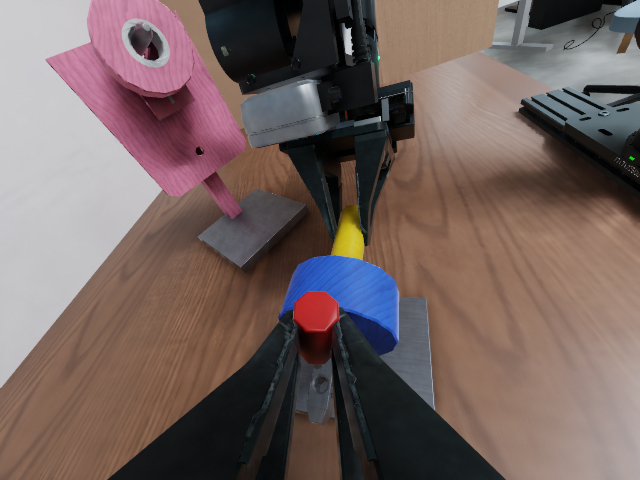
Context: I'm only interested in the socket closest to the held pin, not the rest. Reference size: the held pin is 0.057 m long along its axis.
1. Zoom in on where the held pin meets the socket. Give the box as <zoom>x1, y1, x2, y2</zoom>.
<zoom>260, 310, 360, 410</zoom>
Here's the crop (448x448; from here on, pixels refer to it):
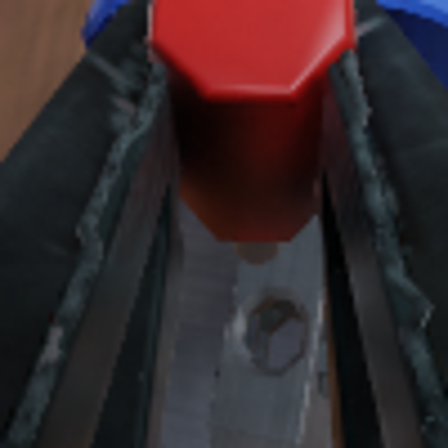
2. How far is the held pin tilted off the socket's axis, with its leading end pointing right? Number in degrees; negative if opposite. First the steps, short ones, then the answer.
Leading end at (258, 254)
50 mm back along its center line: (253, 42)
If it were straight, that would be at (67, 50)
The difference has a component of 177.6 px right
At about 12.09 px/mm, that's 177.6 / 12.09 = 14.7 mm
Its tail end leans asin(14.7 / 50) = 17° that way, so its leading end points left
Answer: -17
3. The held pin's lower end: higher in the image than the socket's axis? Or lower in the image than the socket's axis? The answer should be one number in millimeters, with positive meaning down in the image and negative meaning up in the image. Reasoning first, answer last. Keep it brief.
Leading end at (258, 254), socket at (271, 329)
Gap along the axis ≈ 10.5 mm
Pushed straight in, it lands at (285, 283)
Its miss has a component of 44.5 px up in the image
Scale that way ≈ 9.61 px/mm
Offset = 44.5 / 9.61 = 4.6 mm
Answer: -4.6
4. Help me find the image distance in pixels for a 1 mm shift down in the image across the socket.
9.8
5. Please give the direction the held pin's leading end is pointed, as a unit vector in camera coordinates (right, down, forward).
[0.00, 0.69, 0.72]
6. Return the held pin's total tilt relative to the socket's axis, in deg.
17°
